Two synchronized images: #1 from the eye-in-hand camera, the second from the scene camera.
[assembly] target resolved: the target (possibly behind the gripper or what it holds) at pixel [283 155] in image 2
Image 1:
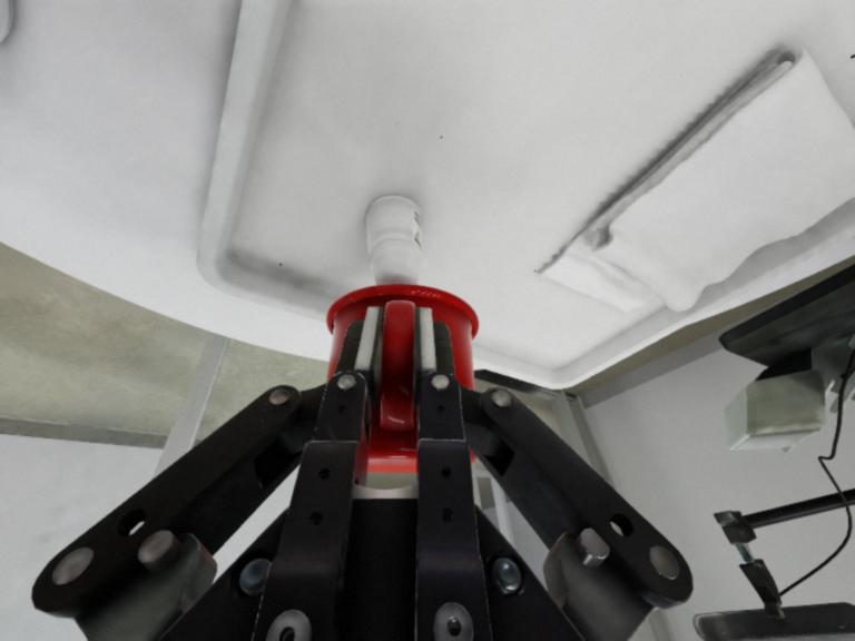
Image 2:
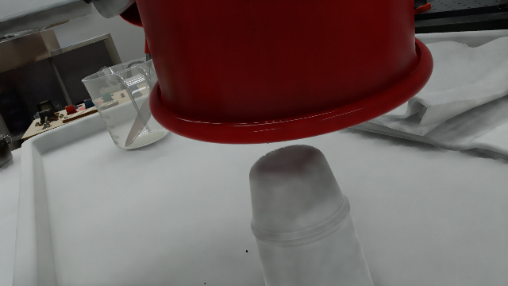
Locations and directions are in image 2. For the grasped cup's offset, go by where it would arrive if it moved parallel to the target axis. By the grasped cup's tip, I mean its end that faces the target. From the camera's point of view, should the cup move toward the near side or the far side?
Toward the far side.

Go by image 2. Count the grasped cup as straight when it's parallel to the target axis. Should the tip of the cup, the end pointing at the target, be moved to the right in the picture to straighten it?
Yes

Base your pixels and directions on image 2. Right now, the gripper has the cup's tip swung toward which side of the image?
Left

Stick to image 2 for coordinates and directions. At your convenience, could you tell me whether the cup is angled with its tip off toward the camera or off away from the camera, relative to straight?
Away

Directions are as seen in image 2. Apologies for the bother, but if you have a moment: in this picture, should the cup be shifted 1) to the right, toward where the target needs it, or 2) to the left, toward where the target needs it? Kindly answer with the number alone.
2
